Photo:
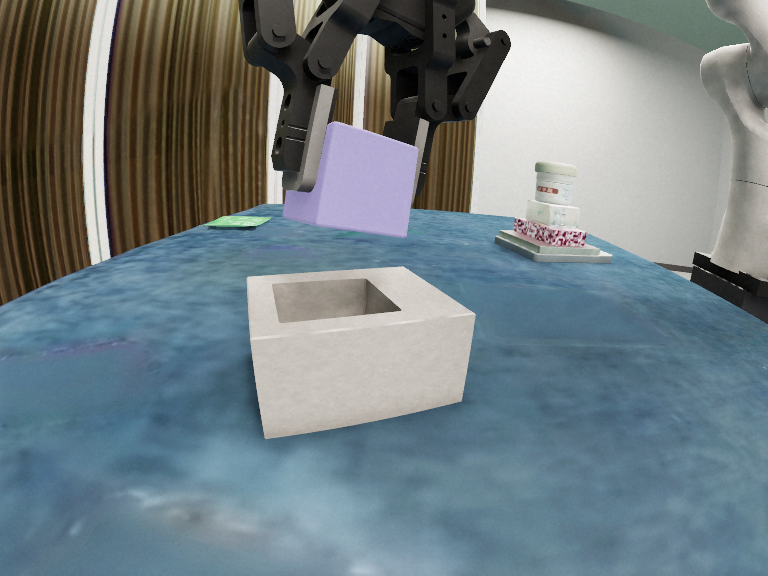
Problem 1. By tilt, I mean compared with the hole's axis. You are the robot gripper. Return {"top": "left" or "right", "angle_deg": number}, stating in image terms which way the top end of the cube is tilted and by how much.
{"top": "right", "angle_deg": 8}
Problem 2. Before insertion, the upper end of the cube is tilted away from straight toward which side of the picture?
Right
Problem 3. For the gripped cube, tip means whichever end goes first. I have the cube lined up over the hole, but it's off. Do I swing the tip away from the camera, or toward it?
Away from the camera.
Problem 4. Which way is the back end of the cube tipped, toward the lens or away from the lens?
Away from the lens
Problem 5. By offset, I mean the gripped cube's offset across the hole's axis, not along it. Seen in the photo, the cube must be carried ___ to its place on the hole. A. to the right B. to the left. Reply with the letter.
B
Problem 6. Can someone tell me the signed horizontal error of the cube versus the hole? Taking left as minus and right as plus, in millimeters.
+4.2 mm
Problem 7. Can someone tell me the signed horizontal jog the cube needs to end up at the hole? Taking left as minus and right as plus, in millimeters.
-4.2 mm
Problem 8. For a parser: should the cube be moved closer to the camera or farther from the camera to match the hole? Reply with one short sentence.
It should be moved closer to the camera.
